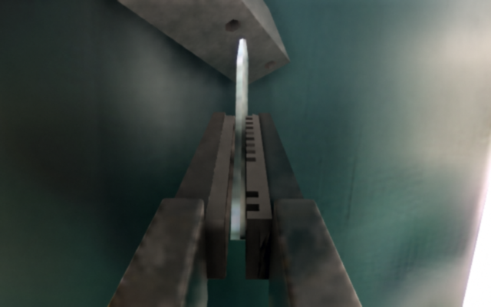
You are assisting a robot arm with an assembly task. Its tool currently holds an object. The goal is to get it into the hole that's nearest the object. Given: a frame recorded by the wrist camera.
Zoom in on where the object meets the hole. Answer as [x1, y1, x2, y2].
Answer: [170, 0, 330, 160]
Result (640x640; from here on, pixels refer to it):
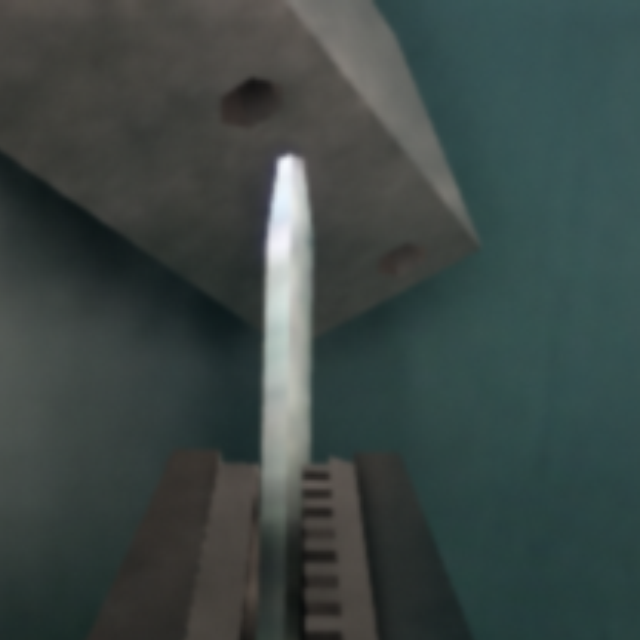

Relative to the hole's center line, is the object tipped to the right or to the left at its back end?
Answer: Left

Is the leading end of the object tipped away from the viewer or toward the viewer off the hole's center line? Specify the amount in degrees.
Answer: 6.0° away

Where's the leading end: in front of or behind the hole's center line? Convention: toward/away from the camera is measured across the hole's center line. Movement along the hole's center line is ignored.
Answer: In front

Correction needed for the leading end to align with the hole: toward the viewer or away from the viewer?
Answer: Away
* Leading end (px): (290, 163)
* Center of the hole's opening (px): (251, 103)
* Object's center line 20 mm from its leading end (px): (287, 369)
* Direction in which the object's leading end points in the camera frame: [0.01, -0.95, 0.30]
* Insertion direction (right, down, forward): [-0.31, -0.92, 0.25]
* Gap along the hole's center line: 14 mm
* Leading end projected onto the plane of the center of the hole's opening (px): (242, 33)
